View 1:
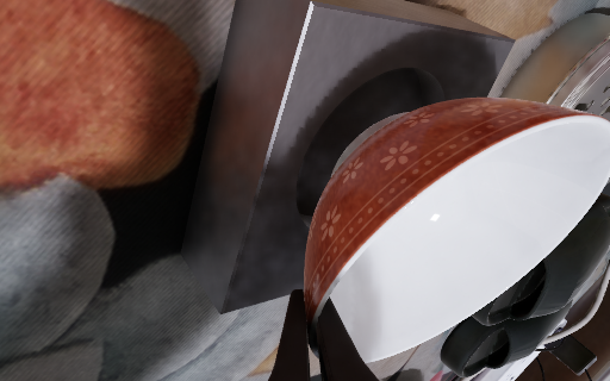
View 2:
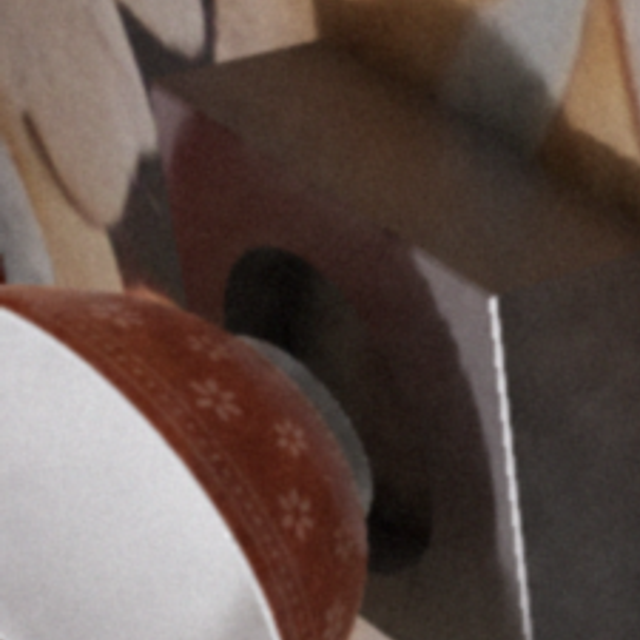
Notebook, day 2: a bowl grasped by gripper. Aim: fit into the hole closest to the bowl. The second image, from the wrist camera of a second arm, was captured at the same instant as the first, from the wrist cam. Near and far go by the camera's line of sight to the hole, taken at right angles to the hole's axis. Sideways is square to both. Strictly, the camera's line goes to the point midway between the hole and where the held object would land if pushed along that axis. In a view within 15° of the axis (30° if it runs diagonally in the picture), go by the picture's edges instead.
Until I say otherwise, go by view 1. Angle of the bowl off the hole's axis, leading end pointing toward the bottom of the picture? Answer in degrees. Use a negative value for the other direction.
-10
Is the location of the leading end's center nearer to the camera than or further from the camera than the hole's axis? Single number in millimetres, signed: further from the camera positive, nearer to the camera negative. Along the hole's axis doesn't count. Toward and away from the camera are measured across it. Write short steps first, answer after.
View 1: leading end at [383, 162], hole at [375, 158]
View 2: leading end at [291, 433], hole at [326, 414]
Let g be the gap along the axis, d the offset away from view 1's camera, and s the offset downward in view 1
s ≈ -0.8 mm
In view 1 it looks 3.0 mm out along the axis: 0.83 g + 0.56 d = 3.0
In view 2 it looks 7.4 mm out along the axis: 0.92 g - 0.34 d - 0.19 s = 7.4
Solving: g = 6.4 mm, d = -4.1 mm
So: -4.1
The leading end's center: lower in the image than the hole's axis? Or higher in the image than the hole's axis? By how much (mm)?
0.8 mm higher
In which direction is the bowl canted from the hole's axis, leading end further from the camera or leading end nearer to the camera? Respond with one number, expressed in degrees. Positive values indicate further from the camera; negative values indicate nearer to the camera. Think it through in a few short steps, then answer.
If it were straight, the bowl would be seen about 57° from end-on
It's seen about 57° from end-on
Its back end leans 57 - 57 = 0°
So: 0
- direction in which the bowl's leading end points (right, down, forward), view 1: [-0.45, -0.68, 0.58]
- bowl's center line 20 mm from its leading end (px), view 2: [206, 478]
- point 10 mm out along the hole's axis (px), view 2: [279, 430]
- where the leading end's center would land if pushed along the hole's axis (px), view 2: [320, 422]
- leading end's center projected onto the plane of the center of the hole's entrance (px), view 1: [372, 153]
